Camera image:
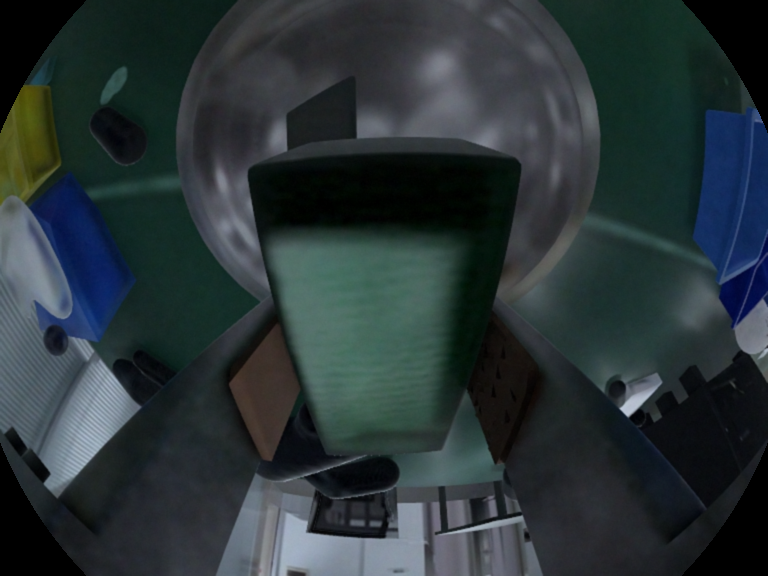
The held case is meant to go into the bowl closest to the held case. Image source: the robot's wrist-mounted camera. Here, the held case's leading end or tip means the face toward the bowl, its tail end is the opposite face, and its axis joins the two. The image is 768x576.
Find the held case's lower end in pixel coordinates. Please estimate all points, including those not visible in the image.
x=384, y=286
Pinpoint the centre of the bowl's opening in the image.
x=387, y=175
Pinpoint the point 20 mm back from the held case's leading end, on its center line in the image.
x=384, y=323
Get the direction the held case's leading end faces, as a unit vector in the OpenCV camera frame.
[0.01, -0.55, 0.83]
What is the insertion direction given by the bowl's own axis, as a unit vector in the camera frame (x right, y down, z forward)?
[0.01, -0.61, 0.79]
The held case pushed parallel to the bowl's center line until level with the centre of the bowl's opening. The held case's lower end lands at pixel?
x=385, y=247
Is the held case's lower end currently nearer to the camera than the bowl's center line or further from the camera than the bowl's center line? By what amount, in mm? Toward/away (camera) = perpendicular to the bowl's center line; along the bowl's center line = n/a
33 mm further
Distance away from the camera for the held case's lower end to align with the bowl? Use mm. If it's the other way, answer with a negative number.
-33
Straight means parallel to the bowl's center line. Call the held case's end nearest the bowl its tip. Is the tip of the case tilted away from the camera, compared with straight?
Yes
